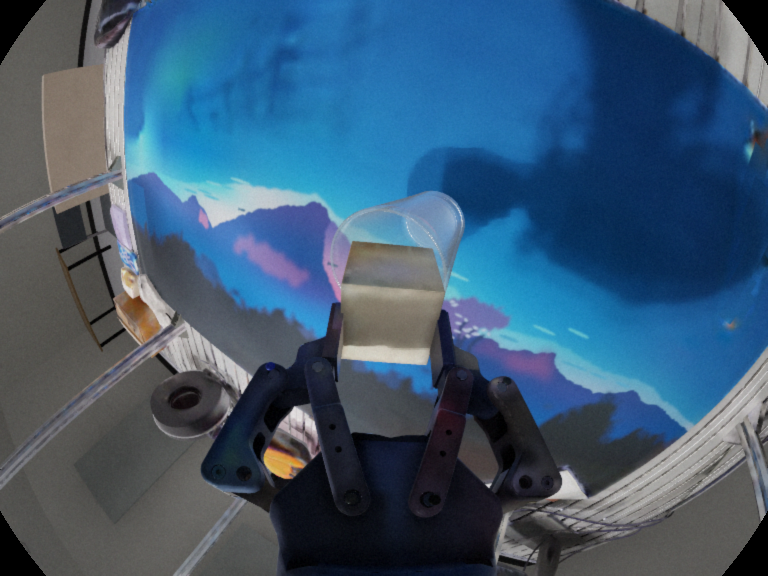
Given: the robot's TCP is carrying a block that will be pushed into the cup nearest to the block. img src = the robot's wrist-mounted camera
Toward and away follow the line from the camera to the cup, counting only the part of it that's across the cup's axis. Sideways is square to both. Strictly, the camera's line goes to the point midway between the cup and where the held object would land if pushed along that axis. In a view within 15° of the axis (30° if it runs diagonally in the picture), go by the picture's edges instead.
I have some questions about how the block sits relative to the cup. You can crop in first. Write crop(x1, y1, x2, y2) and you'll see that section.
crop(290, 140, 540, 390)
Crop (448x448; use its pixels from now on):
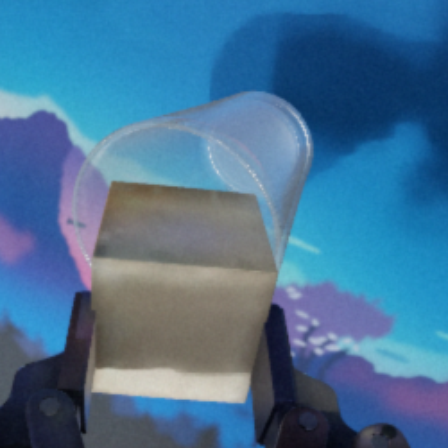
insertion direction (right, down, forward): [0.41, -0.45, 0.79]
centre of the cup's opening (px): (168, 234)

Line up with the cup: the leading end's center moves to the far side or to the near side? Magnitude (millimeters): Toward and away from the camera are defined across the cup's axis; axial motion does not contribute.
far side, 6.9 mm

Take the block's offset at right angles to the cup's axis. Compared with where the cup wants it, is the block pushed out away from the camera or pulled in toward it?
Pulled in
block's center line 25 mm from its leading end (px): (176, 288)

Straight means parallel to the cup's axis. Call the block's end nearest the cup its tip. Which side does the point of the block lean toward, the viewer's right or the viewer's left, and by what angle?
The viewer's left, 20°

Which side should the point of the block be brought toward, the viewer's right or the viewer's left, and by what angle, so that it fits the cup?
The viewer's right, 20°
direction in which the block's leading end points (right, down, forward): [0.01, -0.53, 0.85]
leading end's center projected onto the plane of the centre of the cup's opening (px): (190, 235)
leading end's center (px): (176, 249)
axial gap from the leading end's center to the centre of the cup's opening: 13.0 mm
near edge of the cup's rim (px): (238, 161)
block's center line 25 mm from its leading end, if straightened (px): (146, 282)
